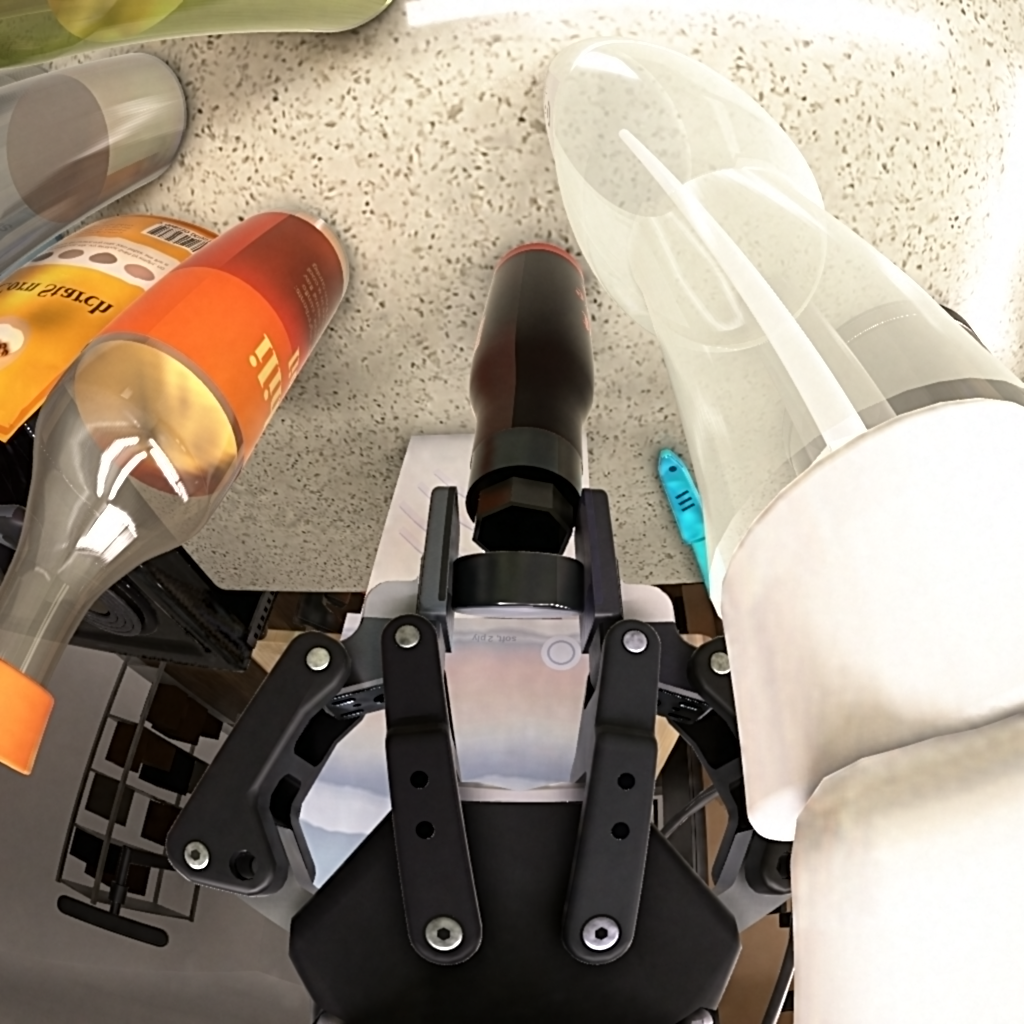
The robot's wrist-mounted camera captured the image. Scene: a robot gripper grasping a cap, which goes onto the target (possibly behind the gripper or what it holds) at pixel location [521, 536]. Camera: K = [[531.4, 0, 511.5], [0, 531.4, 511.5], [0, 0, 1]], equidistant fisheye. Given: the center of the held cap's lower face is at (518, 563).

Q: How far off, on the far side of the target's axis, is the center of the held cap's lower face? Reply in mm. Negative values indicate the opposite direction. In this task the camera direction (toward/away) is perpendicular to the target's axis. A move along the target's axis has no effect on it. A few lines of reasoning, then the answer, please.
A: Leading end at (518, 563), target at (521, 536)
Gap along the axis ≈ 11.0 mm
Pushed straight on, it lands at (520, 529)
Its miss has a component of 6.9 px towards the camera
Scale that way ≈ 2.42 px/mm
Offset = 6.9 / 2.42 = 2.9 mm
So: -2.9

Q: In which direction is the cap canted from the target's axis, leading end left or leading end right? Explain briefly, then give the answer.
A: Leading end at (518, 563)
10 mm back along its center line: (517, 603)
If it were straight, that would be at (515, 597)
The difference has a component of 1.9 px right
At about 4.18 px/mm, that's 1.9 / 4.18 = 0.5 mm
Its tail end leans asin(0.5 / 10) = 3° that way, so its leading end points left
So: left

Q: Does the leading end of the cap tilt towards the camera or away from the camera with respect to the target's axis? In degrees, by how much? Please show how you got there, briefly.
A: If it were straight, the cap would be seen about 54° from end-on
It's seen about 80° from end-on
Its tail end leans 80 - 54 = 26° away from the camera, so its leading end points towards the camera
So: 26° towards

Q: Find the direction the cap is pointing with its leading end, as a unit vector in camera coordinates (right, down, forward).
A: [0.03, -0.96, 0.27]
